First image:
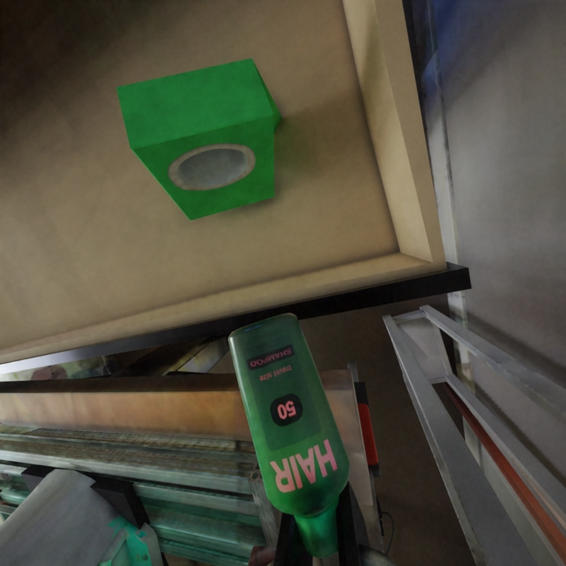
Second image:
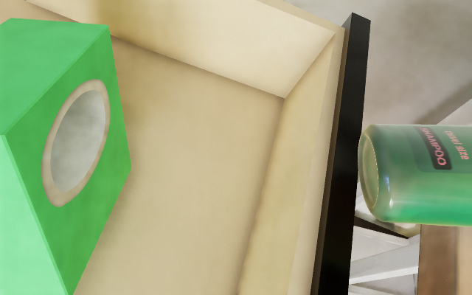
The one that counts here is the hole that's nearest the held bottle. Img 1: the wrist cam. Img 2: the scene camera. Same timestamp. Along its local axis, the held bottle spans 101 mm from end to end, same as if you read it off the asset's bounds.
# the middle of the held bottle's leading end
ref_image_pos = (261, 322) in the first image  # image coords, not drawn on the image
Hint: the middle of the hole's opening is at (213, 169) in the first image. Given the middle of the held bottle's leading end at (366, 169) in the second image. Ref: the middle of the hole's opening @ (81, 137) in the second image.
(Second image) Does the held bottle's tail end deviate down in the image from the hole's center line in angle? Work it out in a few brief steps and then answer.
Leading end at (366, 169)
30 mm back along its center line: (455, 172)
If it were straight, that would be at (453, 177)
The difference has a component of 4.7 px up in the image
At about 2.88 px/mm, that's 4.7 / 2.88 = 1.6 mm
Its tail end leans asin(1.6 / 30) = 3° that way, so its leading end points down in the image
So: No
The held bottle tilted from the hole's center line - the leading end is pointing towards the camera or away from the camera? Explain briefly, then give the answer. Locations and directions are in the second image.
Leading end at (366, 169)
30 mm back along its center line: (455, 172)
If it were straight, that would be at (453, 177)
The difference has a component of 2.0 px towards the camera
At about 1.53 px/mm, that's 2.0 / 1.53 = 1.3 mm
Its tail end leans asin(1.3 / 30) = 2° that way, so its leading end points away from the camera
So: Away
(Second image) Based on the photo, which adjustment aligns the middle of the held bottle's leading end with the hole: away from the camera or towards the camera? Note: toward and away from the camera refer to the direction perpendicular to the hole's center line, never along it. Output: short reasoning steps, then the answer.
The second image: leading end at (366, 169), hole at (81, 137)
The first image: leading end at (261, 322), hole at (213, 169)
Let g be the gap along the axis, d the offset away from the second image's camera, and s the offset downward in the second image
s ≈ 2.5 mm
In the second image it looks 93.8 mm out along the axis: 0.91 g + 0.41 d = 93.8
In the first image it looks 0.0 mm across the axis (right is positive): 0.82 d - 0.58 s = 0.0
Solving: g = 102.3 mm, d = 1.8 mm
So: Towards
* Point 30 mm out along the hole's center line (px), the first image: (226, 209)
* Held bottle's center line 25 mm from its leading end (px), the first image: (275, 366)
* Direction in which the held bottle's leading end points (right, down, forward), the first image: [-0.32, -0.92, 0.24]
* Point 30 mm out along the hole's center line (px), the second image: (164, 145)
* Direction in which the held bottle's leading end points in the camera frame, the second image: [-1.00, -0.03, 0.08]
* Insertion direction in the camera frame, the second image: [-1.00, -0.09, 0.04]
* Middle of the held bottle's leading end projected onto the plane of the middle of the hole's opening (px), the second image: (83, 144)
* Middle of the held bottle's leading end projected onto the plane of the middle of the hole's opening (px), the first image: (214, 172)
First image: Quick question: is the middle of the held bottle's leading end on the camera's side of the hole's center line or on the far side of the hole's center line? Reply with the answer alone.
Far side
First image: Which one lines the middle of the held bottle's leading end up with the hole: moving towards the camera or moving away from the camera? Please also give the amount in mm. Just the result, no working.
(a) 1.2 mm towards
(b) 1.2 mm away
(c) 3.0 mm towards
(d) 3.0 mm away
c
